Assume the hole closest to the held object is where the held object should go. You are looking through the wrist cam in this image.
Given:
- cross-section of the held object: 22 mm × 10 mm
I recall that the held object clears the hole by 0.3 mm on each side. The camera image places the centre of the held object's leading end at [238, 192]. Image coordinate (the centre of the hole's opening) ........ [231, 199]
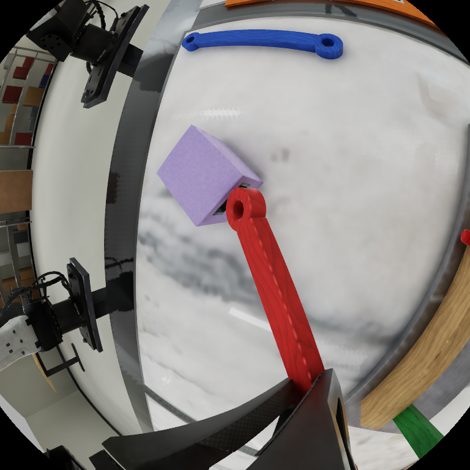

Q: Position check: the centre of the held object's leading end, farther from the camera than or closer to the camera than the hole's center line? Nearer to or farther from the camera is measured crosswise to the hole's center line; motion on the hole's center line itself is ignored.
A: Closer

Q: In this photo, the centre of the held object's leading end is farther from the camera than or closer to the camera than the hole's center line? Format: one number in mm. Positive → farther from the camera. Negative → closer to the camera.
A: -13.2

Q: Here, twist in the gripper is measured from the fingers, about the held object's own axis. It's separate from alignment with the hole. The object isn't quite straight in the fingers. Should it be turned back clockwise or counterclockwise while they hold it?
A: It should be turned back clockwise, 25 degrees.

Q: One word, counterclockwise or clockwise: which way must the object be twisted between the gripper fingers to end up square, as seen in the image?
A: clockwise

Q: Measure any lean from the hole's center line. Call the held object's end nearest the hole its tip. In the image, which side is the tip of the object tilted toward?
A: Right

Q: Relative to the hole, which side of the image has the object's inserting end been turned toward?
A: Right

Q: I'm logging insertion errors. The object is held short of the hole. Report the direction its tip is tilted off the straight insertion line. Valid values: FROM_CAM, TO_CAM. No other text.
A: FROM_CAM

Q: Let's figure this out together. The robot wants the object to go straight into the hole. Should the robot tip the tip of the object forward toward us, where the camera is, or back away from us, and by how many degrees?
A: Forward toward us, 15 degrees.

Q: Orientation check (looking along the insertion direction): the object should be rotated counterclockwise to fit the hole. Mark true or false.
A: False

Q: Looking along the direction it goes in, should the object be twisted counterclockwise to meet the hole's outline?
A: No.
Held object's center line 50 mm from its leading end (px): [273, 283]
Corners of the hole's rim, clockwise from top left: [240, 185], [247, 187], [223, 212], [215, 212]
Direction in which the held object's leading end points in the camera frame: [-0.31, -0.87, 0.38]
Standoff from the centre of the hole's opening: 4.1 mm
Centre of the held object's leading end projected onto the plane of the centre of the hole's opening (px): [233, 187]
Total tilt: 22°
